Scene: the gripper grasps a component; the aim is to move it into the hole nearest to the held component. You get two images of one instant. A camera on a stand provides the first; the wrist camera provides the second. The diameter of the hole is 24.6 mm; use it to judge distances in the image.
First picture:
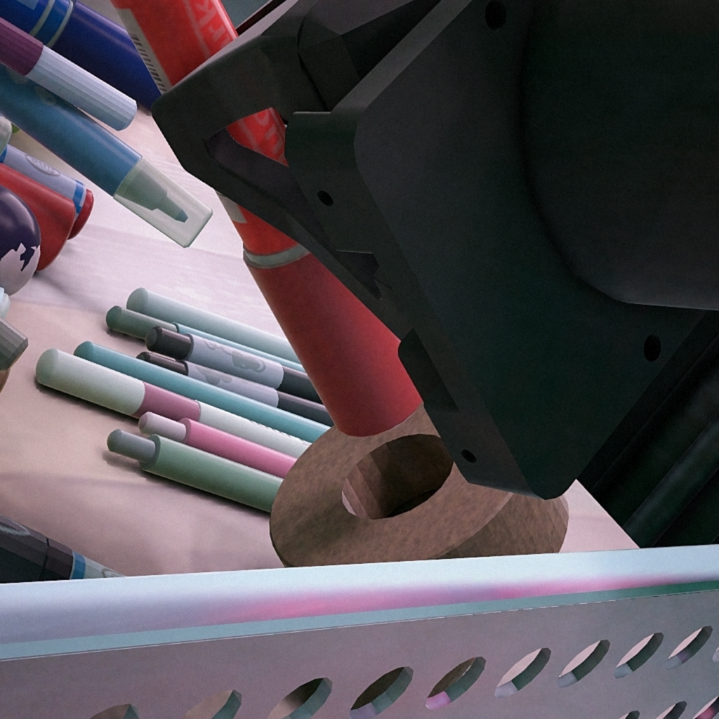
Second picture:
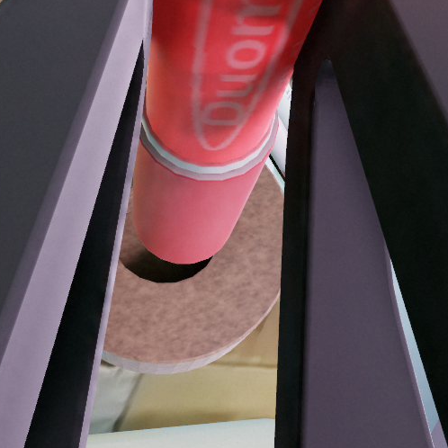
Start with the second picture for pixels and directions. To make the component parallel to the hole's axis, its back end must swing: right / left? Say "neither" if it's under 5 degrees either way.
neither
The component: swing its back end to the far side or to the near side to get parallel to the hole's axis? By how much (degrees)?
far side, 1 degree
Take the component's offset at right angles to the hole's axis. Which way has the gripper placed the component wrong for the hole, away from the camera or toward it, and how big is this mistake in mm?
Toward the camera, 2.5 mm.
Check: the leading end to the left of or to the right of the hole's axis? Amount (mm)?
right, 3.2 mm
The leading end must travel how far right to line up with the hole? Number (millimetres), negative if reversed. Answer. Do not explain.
-3.2
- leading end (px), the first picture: (381, 405)
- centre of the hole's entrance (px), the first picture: (397, 475)
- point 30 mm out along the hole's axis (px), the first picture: (337, 366)
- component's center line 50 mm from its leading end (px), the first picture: (275, 207)
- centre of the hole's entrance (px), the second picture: (165, 228)
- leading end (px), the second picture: (182, 216)
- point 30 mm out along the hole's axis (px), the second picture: (173, 177)
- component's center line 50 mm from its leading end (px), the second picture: (212, 89)
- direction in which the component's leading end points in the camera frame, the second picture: [-0.08, 0.39, 0.92]
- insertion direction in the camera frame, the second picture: [-0.08, 0.40, 0.91]
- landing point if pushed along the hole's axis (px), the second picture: (176, 241)
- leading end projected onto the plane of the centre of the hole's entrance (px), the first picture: (415, 468)
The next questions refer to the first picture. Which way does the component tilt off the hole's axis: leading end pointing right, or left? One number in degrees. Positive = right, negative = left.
0
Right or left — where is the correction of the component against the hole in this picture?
Left
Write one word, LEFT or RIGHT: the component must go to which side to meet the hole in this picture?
LEFT
